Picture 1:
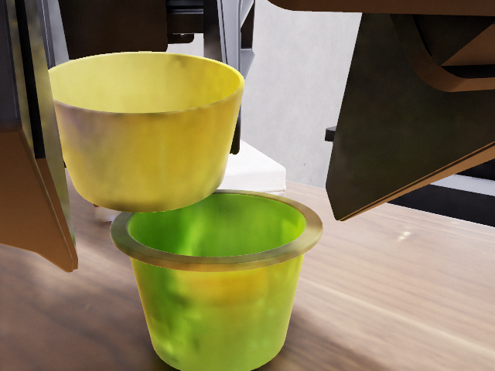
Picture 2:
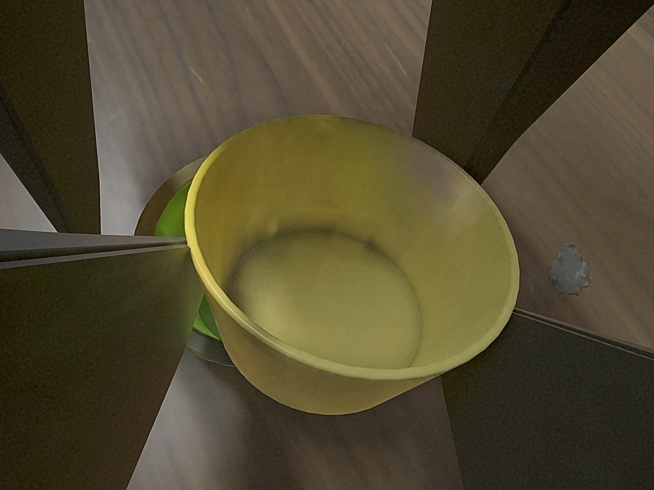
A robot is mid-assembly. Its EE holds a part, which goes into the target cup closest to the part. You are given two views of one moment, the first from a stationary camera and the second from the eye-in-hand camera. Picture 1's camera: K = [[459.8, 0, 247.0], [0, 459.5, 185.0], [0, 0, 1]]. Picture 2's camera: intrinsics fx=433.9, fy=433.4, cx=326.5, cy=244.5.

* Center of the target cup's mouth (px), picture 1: [217, 218]
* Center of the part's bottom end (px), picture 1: [150, 172]
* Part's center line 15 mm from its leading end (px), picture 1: [147, 124]
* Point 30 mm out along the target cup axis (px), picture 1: [216, 107]
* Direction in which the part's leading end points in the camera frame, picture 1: [-0.05, 0.86, 0.51]
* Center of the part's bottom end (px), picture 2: [324, 308]
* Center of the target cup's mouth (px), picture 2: [258, 244]
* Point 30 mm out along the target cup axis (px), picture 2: [260, 172]
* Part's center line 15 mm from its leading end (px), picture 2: [341, 265]
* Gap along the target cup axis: 10 mm
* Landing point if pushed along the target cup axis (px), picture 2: [317, 321]
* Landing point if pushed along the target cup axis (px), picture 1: [152, 204]
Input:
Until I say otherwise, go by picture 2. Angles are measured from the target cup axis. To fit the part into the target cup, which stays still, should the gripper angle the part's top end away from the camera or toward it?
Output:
Angle the top end 14 degrees toward the camera.
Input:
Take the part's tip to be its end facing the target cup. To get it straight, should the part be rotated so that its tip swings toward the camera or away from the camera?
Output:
Away from the camera
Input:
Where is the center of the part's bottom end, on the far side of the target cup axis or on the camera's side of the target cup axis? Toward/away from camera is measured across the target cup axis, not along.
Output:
Camera's side
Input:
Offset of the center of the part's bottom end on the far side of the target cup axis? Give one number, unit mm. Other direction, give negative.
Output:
-15
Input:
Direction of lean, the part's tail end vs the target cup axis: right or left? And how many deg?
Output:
Right, 1 degree
